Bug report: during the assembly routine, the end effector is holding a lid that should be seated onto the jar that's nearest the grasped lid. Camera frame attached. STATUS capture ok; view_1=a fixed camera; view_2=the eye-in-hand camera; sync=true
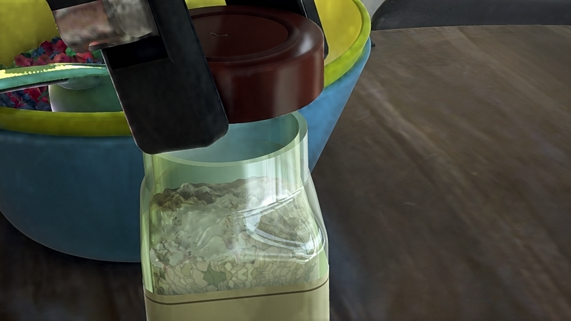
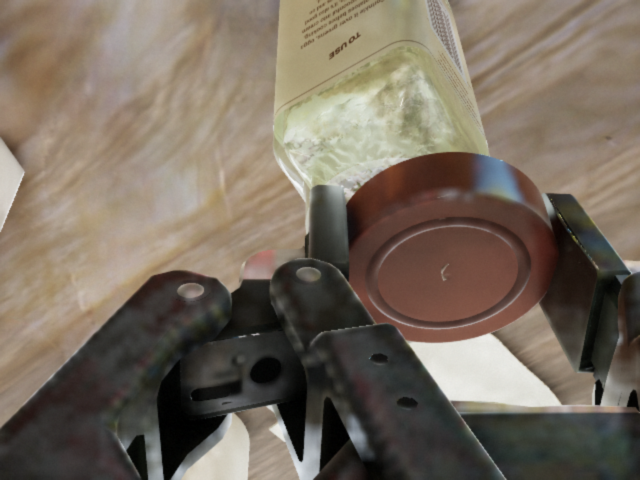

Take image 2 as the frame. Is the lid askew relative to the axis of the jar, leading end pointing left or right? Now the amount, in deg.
0°
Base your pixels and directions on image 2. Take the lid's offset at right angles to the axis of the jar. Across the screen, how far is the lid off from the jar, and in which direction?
10.2 mm to the right
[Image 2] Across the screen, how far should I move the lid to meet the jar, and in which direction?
10.2 mm to the left
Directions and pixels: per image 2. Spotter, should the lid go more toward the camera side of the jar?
No
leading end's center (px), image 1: (229, 84)
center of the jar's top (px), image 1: (224, 128)
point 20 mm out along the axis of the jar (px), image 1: (219, 47)
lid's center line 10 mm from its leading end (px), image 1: (227, 44)
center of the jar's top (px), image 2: (391, 224)
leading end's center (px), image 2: (440, 233)
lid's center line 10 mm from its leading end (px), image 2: (445, 268)
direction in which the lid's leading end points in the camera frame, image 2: [-0.01, -0.71, 0.70]
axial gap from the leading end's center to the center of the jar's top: 6.7 mm
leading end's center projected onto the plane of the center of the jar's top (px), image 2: (436, 212)
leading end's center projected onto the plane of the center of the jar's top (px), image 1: (230, 110)
